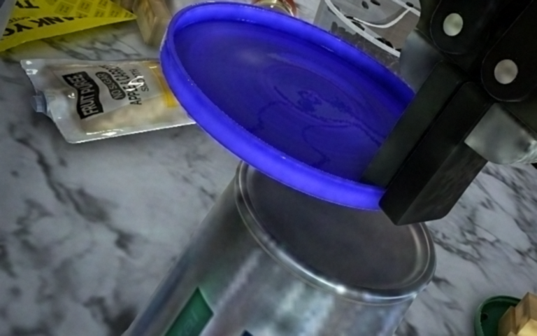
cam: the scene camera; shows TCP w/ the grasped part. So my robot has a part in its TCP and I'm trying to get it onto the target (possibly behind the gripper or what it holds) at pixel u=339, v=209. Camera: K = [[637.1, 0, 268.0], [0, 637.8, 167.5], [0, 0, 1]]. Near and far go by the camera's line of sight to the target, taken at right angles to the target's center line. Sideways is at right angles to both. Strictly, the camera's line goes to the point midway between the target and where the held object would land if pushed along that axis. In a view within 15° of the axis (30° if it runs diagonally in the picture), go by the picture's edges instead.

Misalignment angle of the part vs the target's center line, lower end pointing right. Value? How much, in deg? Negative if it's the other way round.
-0.7
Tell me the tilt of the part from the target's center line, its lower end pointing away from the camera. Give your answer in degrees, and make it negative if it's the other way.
0.0
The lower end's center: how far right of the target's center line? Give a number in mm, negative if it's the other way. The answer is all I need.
-24
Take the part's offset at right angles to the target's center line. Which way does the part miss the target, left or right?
left
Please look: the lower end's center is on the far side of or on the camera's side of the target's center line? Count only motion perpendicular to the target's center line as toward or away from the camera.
Far side
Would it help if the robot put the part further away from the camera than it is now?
No
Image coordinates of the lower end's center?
[306, 104]
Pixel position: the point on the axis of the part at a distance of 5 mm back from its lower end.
[314, 90]
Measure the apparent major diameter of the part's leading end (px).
313 px
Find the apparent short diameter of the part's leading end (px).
138 px
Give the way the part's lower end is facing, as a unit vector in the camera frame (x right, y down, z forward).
[-0.40, 0.74, 0.53]
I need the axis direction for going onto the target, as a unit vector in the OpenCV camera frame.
[-0.39, 0.75, 0.53]
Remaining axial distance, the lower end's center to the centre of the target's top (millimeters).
23 mm
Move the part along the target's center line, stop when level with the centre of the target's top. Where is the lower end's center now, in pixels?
[274, 164]
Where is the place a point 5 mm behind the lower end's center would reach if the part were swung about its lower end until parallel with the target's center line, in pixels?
[314, 90]
